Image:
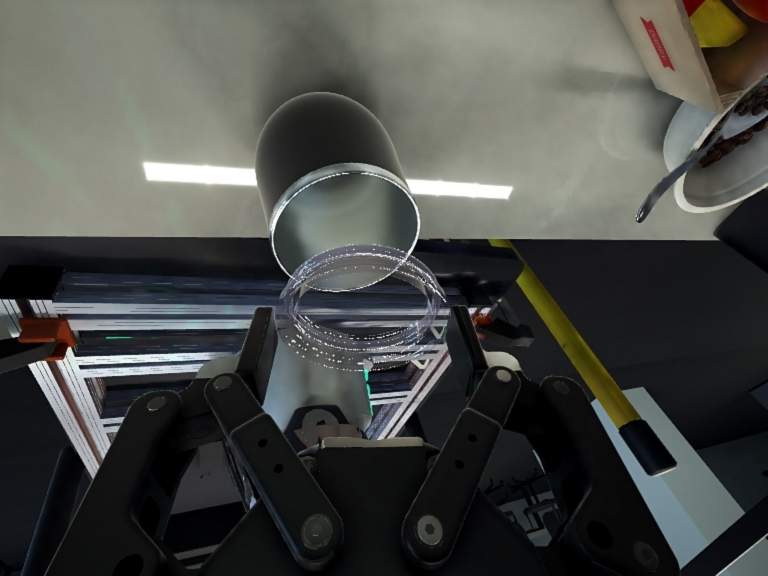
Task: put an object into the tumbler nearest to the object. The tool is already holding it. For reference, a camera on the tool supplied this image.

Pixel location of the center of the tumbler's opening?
(348, 239)
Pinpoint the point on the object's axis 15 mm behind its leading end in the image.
(363, 323)
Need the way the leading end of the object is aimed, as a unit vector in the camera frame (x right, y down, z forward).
[-0.05, -0.74, 0.67]
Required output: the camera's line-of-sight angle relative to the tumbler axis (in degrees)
40°
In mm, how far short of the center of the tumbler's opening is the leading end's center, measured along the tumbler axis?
33.6 mm
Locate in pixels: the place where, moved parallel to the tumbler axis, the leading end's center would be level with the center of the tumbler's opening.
(349, 252)
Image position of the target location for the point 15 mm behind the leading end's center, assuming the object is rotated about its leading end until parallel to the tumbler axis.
(370, 322)
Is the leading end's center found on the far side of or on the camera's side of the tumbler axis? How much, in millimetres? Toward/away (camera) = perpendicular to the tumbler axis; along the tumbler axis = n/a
Far side, 8.8 mm
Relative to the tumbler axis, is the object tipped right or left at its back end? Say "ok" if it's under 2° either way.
Left
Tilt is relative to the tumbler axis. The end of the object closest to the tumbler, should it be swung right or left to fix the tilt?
It should be swung left.
